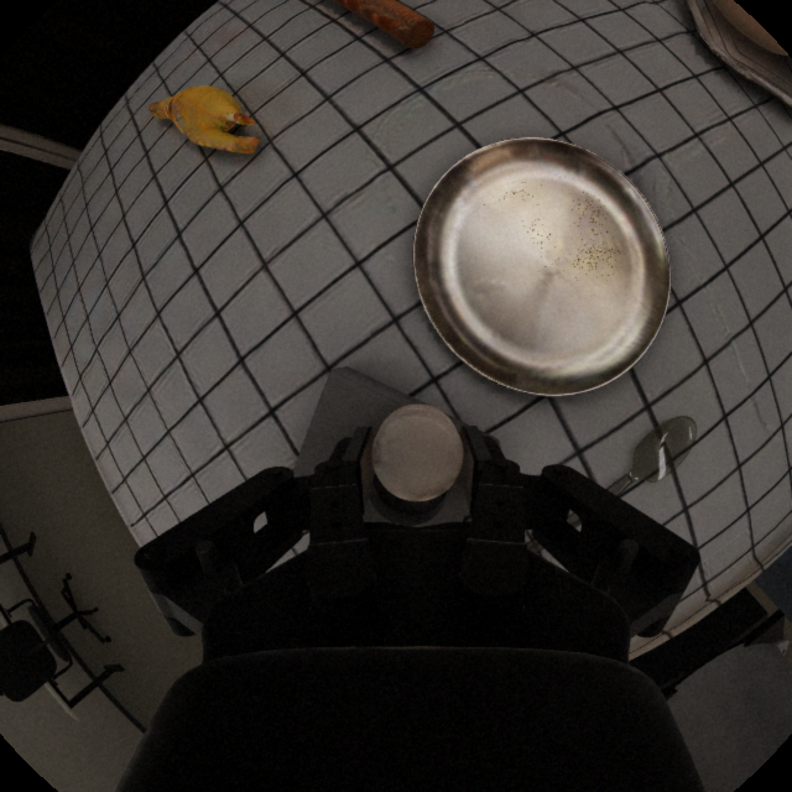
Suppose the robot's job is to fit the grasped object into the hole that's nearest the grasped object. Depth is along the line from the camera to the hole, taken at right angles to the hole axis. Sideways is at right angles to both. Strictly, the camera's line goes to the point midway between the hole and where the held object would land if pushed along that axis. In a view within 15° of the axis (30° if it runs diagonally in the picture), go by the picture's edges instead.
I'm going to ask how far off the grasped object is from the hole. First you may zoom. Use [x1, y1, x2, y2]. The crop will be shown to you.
[310, 300, 600, 590]
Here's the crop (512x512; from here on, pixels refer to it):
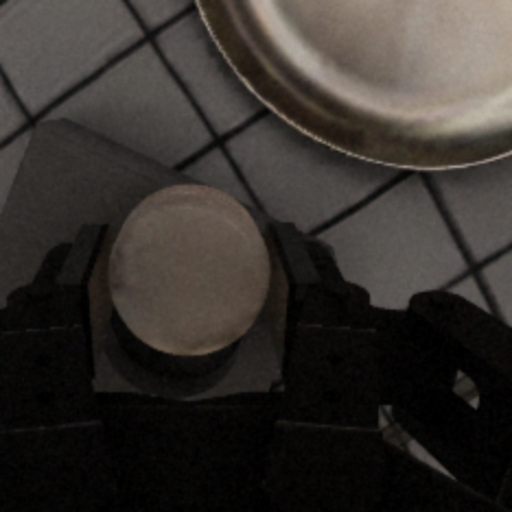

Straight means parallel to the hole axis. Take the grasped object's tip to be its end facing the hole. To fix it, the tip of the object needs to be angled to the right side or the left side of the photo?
It needs to be angled to the right side.

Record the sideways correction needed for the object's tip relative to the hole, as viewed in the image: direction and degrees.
Right, 8°

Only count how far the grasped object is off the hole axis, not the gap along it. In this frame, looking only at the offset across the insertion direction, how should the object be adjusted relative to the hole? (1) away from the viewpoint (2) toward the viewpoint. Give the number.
1

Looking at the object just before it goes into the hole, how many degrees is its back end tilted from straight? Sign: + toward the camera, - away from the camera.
+5°

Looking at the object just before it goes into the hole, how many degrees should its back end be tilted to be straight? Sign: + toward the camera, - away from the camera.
-5°
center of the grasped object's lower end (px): [188, 259]
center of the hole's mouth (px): [168, 331]
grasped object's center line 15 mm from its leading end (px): [188, 275]
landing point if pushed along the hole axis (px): [193, 251]
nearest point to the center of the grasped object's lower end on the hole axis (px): [163, 342]
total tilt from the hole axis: 9 degrees
